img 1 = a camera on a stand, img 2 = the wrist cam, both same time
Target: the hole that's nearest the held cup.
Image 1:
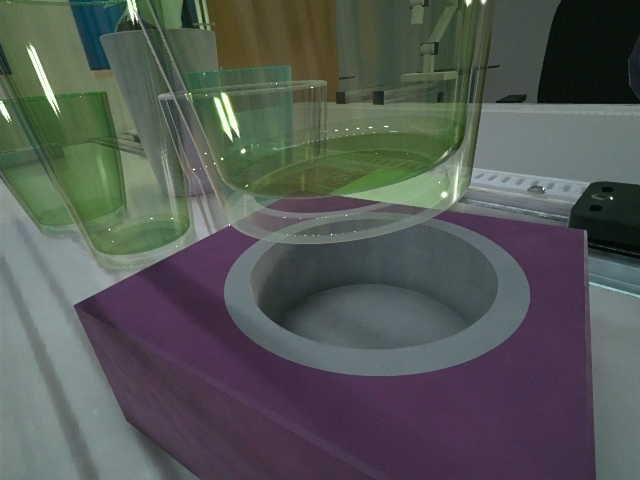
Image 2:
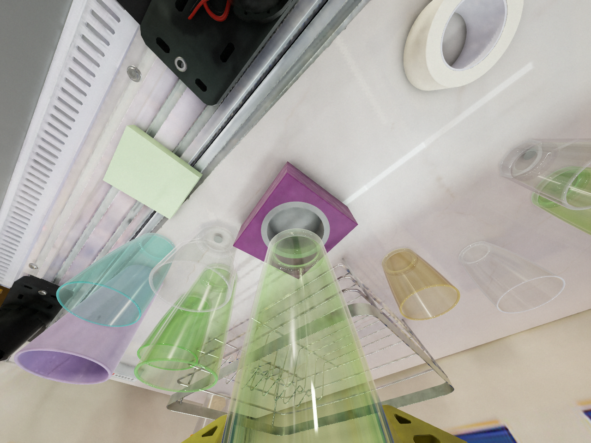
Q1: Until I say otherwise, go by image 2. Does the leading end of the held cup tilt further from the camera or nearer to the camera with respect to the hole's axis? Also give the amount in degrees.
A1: 5° nearer
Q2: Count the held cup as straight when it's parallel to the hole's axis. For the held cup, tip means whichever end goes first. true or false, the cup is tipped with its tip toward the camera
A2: true
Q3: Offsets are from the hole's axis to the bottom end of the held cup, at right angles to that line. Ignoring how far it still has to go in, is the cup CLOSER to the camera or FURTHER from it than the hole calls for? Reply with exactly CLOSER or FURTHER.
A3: FURTHER
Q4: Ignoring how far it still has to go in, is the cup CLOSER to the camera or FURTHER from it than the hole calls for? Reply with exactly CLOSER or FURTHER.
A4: FURTHER
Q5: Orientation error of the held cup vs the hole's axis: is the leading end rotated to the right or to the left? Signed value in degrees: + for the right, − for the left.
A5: 0
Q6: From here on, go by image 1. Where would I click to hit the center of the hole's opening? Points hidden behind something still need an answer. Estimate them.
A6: [368, 265]
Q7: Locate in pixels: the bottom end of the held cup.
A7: [343, 189]
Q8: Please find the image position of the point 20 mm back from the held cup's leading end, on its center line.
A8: [331, 107]
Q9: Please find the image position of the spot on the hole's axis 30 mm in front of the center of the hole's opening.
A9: [366, 160]
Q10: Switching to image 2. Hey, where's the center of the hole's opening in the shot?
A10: [295, 232]
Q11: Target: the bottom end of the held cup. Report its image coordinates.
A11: [296, 249]
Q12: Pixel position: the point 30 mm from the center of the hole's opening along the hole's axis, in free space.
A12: [296, 249]
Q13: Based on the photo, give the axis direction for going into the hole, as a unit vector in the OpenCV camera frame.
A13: [-0.03, -0.52, 0.85]
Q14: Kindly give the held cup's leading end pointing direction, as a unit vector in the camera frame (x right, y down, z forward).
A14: [-0.04, -0.60, 0.80]
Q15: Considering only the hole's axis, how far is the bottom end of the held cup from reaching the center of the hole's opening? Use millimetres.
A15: 23 mm
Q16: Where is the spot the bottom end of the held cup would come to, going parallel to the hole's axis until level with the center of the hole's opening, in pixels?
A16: [295, 236]
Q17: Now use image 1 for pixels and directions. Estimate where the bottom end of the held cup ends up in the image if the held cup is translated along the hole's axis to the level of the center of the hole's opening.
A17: [346, 267]
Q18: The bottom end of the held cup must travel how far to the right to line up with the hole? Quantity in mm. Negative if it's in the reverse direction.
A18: 6
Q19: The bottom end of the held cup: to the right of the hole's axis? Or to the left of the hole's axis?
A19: left
